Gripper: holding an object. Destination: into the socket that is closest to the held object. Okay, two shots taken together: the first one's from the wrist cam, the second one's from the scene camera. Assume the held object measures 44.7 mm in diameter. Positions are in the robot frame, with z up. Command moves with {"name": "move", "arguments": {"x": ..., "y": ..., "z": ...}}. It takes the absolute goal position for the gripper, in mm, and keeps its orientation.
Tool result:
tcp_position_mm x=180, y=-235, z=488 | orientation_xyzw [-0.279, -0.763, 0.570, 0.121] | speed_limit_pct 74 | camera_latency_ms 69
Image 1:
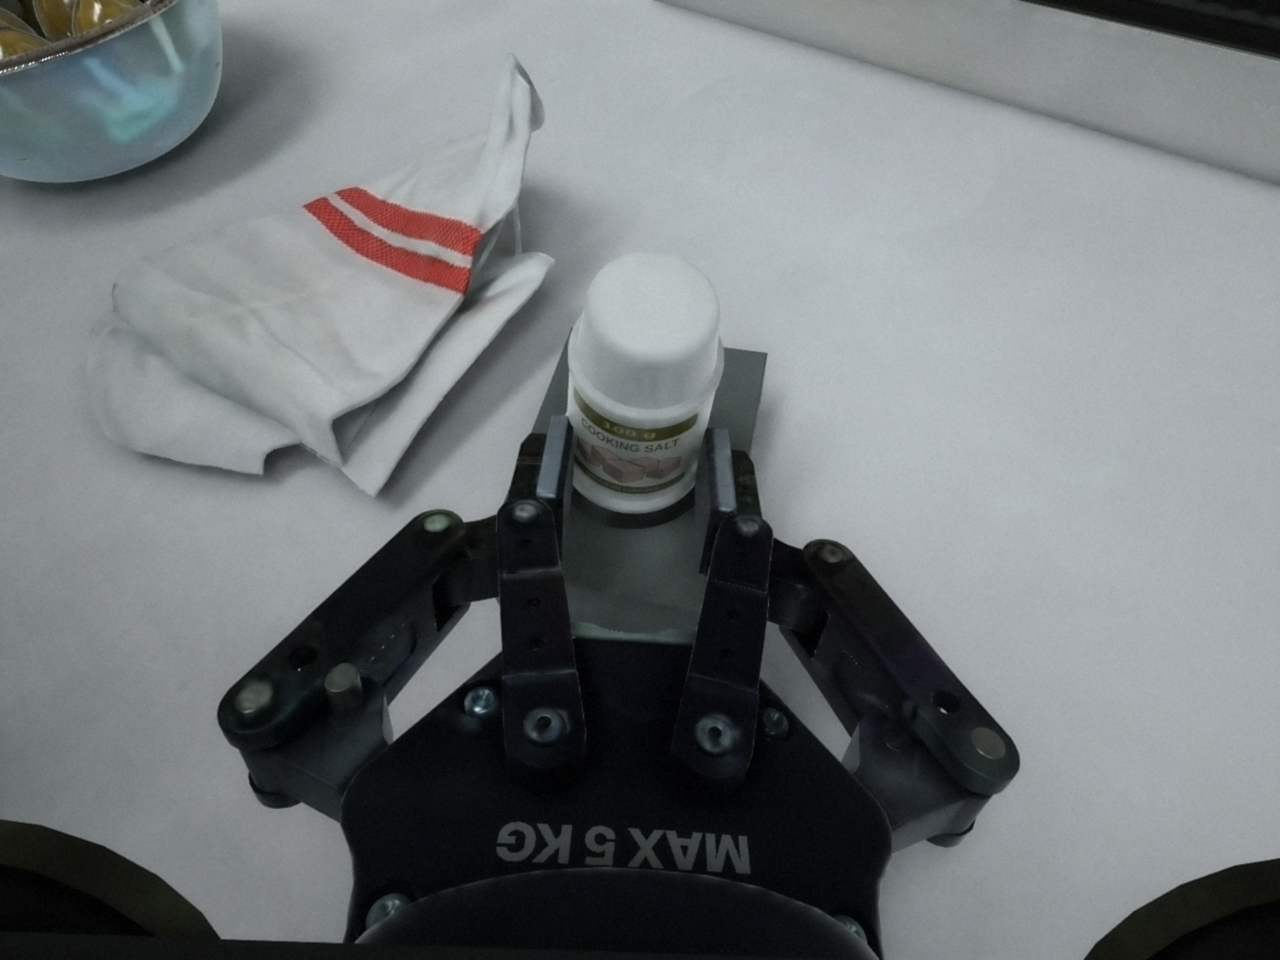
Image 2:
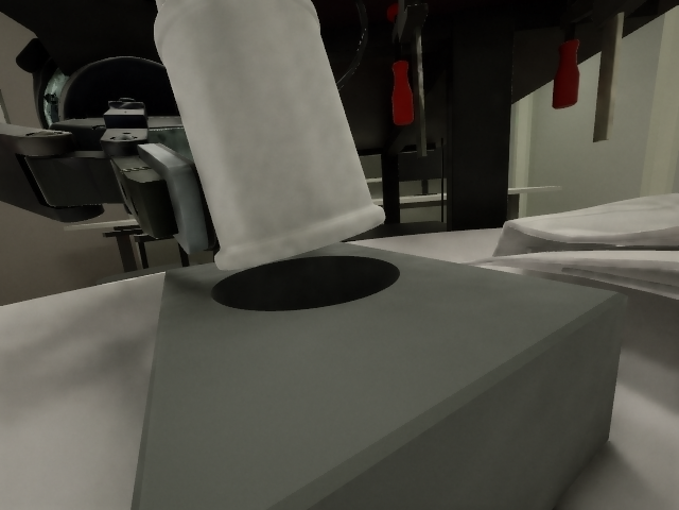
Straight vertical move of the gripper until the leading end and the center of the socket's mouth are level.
{"name": "move", "arguments": {"x": 180, "y": -235, "z": 479}}

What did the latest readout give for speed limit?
74%

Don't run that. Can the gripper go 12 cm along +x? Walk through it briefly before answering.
Now at x=180, y=-235, z=488
Move by x=120, y=0, z=0
x: 180 + 120 = 300
y: -235 + 0 = -235
z: 488 + 0 = 488
=> {"name": "move", "arguments": {"x": 300, "y": -235, "z": 488}}
